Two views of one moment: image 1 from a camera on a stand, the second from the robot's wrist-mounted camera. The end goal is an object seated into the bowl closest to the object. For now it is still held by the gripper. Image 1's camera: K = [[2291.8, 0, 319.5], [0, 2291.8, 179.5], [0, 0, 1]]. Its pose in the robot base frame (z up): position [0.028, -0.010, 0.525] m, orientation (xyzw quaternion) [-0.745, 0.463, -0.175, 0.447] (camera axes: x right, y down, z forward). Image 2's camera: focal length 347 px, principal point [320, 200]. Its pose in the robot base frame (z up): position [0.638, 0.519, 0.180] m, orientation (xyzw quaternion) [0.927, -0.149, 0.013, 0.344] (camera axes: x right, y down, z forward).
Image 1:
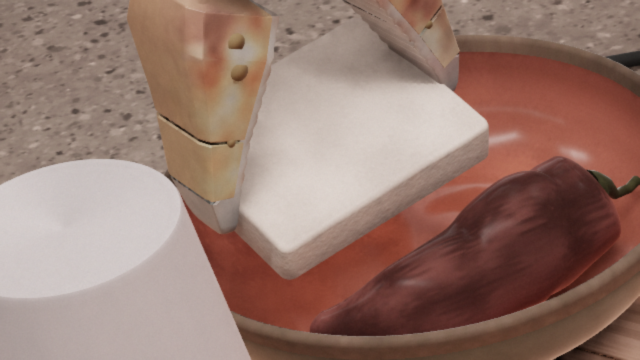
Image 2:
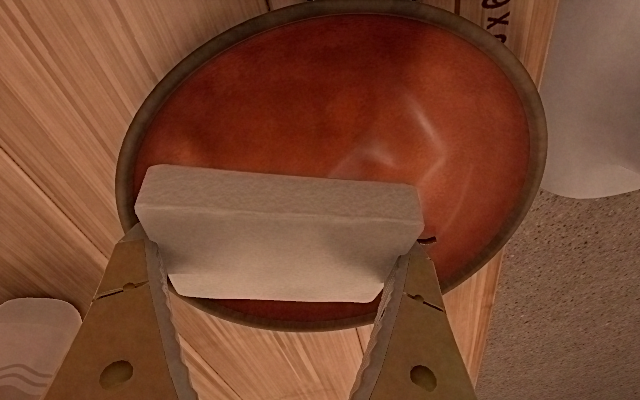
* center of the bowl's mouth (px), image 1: [416, 172]
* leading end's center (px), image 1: [327, 160]
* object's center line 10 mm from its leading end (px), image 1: [325, 142]
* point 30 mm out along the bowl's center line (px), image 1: [405, 105]
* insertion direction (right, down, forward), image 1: [0.15, 0.83, 0.54]
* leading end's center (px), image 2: [284, 228]
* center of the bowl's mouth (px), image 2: [341, 224]
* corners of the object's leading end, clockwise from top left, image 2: [147, 160], [421, 182], [368, 269], [186, 261]
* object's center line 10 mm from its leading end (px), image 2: [283, 249]
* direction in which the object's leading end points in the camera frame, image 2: [-0.02, -0.82, 0.58]
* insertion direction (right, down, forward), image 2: [-0.13, -0.63, 0.76]
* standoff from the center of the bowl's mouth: 15.5 mm
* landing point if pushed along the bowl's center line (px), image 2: [283, 205]
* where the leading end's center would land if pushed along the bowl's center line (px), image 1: [333, 194]

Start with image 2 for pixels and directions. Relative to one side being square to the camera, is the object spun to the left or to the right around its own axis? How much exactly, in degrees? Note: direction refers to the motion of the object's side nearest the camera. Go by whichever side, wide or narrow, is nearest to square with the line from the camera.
right, 2.0°

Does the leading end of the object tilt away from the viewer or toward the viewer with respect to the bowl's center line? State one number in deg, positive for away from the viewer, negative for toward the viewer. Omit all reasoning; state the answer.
-14.2

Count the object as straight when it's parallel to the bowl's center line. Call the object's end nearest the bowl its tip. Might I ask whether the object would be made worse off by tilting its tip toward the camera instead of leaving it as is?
Yes

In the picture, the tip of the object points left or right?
right

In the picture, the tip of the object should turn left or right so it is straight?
left

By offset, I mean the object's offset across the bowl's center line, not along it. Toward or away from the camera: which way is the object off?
Toward the camera

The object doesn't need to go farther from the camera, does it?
Yes, it does.

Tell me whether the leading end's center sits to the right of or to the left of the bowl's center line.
left

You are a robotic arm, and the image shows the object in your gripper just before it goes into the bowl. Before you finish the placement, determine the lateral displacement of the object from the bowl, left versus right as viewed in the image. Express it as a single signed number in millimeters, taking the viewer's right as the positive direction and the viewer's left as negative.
-26.5 mm

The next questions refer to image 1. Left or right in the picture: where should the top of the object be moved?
Left

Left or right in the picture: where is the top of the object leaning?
Right

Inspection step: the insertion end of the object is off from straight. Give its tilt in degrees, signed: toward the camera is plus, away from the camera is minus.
-15.5°

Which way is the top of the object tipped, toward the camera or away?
toward
